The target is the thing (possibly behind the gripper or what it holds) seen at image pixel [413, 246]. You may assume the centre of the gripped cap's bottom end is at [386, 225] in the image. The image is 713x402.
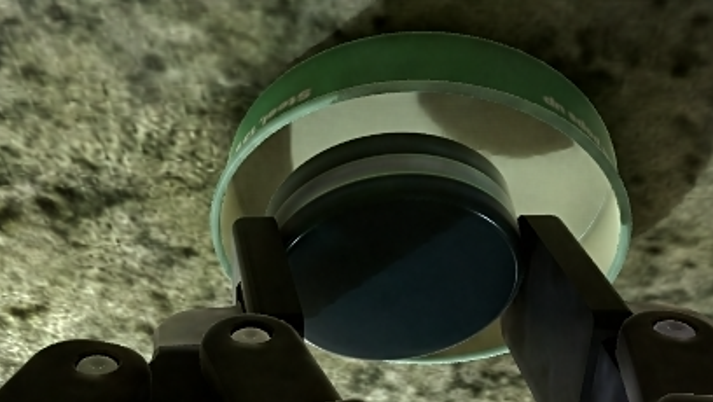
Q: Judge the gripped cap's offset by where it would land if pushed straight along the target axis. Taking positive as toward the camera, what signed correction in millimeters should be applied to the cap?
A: -15 mm

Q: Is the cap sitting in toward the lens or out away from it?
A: in

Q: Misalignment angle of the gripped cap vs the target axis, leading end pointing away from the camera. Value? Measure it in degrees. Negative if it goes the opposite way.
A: 1.5

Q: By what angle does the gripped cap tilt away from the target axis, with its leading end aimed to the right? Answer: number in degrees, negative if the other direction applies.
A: -8.4

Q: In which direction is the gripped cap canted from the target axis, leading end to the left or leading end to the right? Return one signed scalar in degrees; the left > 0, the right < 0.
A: 8.4
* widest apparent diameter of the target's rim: 401 px
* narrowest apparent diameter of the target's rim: 265 px
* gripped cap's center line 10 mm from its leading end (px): [393, 270]
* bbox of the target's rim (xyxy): [220, 95, 621, 360]
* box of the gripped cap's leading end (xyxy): [263, 129, 511, 304]
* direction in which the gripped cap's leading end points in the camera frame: [-0.01, -0.77, 0.64]

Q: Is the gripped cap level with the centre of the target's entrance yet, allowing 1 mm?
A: no
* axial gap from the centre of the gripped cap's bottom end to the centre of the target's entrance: 9 mm
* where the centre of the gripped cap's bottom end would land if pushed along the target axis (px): [389, 187]
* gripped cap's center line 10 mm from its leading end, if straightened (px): [383, 272]
